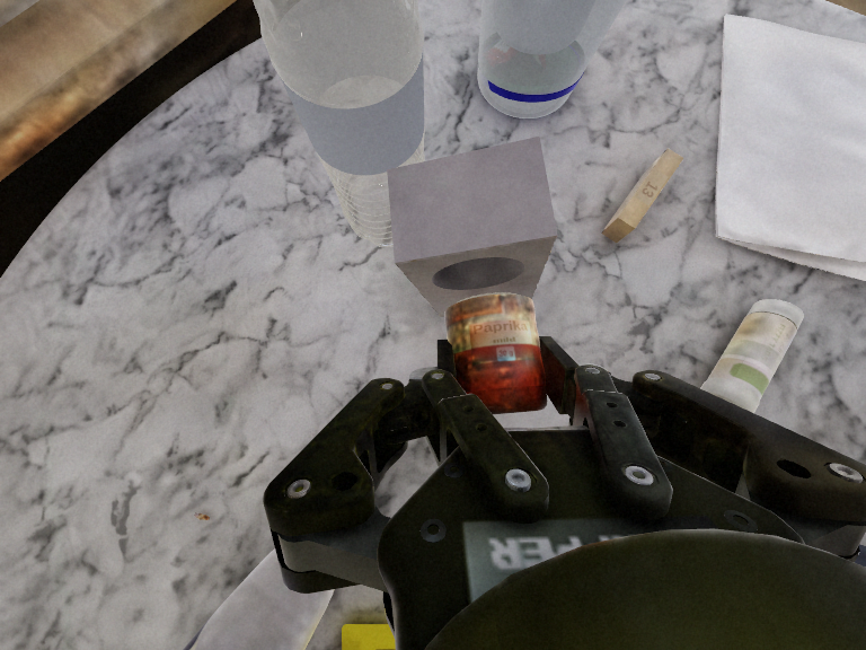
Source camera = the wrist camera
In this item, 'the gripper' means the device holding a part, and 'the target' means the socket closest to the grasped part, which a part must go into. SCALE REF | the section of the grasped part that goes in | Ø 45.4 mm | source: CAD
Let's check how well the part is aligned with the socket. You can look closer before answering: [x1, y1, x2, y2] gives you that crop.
[320, 200, 600, 480]
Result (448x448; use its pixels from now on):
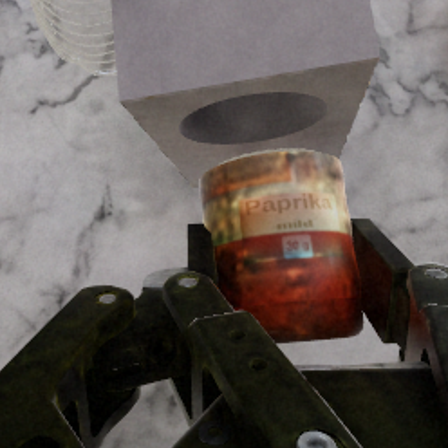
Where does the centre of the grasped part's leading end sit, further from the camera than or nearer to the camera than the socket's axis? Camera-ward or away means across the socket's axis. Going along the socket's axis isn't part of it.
further
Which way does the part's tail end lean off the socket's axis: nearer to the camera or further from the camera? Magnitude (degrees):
nearer, 4°
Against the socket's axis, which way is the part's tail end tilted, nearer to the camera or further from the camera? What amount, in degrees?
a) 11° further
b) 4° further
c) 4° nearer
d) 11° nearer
c
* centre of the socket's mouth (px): (252, 121)
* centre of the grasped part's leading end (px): (268, 166)
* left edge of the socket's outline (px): (179, 132)
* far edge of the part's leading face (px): (269, 183)
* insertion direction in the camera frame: [-0.10, -0.98, 0.19]
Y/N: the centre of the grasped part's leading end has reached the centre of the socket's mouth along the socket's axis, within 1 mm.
no
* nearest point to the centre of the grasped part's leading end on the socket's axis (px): (257, 162)
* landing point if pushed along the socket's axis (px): (262, 127)
